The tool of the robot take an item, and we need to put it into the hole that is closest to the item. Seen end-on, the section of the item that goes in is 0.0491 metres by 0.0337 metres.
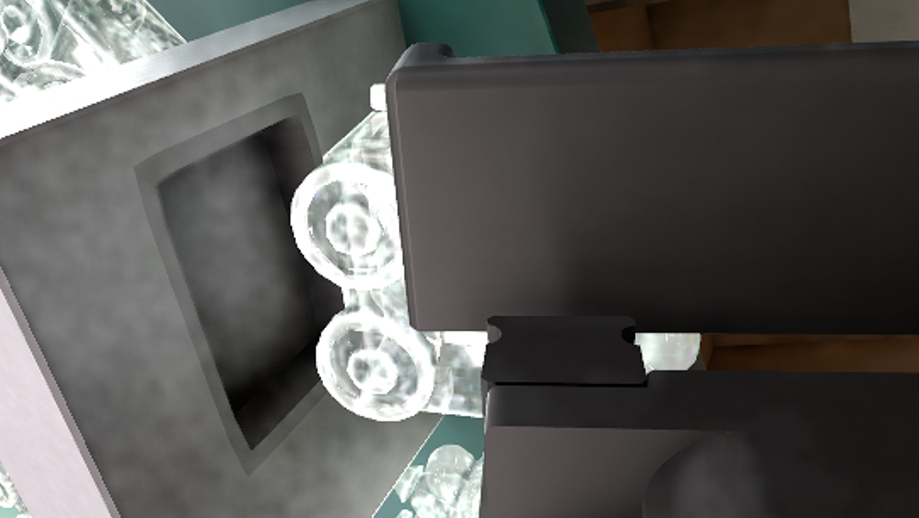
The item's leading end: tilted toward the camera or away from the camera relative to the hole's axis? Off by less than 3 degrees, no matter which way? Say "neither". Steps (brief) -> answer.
If it were straight, the item would be seen about 53° from end-on
It's seen about 69° from end-on
Its rear end leans 69 - 53 = 16° away from the camera, so its leading end points toward the camera
So: Toward
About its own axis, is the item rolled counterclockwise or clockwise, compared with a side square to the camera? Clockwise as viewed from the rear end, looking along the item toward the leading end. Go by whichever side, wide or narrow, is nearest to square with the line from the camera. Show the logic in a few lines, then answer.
Across its leading end, its midline runs from [321, 161] to [350, 338]
Square to the camera, that would run from [340, 155] to [332, 356]
So it's rolled about 29° counterclockwise
So: Counterclockwise
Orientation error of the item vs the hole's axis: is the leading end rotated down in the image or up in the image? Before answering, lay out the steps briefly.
Leading end at [336, 255]
10 mm back along its center line: [388, 256]
If it were straight, that would be at [381, 258]
The difference has a component of 3.2 px up in the image
At about 5.53 px/mm, that's 3.2 / 5.53 = 0.6 mm
Its rear end leans asin(0.6 / 10) = 3° that way, so its leading end points down in the image
So: Down
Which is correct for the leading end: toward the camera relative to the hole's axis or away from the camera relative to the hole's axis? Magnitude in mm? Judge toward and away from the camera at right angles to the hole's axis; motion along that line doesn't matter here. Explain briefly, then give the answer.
Leading end at [336, 255], hole at [274, 275]
Gap along the axis ≈ 8.9 mm
Pushed straight in, it lands at [299, 251]
Its miss has a component of 21.5 px away from the camera
Scale that way ≈ 3.55 px/mm
Offset = 21.5 / 3.55 = 6.1 mm
So: Away, 6.1 mm
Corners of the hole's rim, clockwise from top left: [149, 184], [299, 106], [361, 338], [248, 455]
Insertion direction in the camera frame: [-0.88, -0.05, 0.47]
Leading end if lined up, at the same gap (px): [313, 279]
